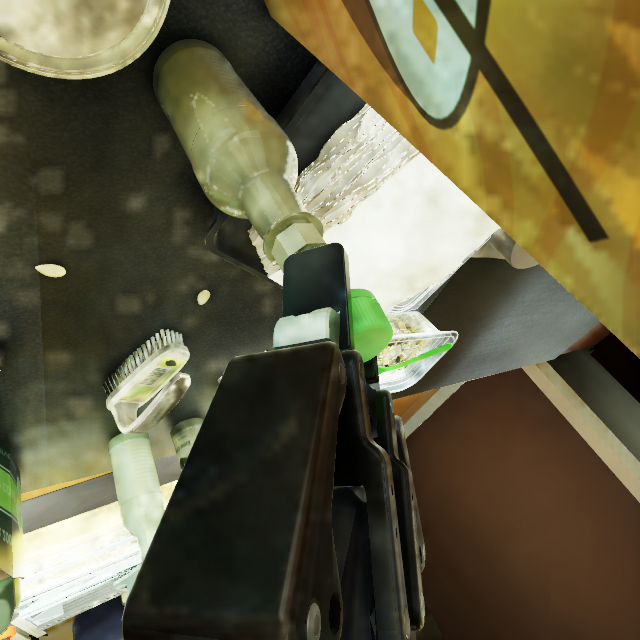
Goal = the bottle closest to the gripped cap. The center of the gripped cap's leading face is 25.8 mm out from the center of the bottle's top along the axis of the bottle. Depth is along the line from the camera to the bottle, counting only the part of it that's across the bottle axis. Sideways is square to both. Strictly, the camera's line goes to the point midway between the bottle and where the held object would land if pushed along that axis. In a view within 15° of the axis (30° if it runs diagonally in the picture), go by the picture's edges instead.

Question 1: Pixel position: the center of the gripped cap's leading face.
(341, 312)

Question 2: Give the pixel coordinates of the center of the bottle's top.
(308, 263)

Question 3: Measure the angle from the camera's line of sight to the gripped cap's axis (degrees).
60°

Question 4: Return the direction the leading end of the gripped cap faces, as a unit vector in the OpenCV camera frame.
[-0.35, -0.78, 0.51]

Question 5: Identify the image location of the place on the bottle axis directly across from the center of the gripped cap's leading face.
(339, 312)

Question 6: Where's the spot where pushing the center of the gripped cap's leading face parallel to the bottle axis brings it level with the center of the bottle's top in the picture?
(310, 264)

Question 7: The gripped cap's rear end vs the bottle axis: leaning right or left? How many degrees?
left, 6°

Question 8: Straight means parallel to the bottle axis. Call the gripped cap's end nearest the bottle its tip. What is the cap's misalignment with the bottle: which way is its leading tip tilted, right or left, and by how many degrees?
Right, 6 degrees

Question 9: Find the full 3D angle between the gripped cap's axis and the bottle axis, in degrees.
6°
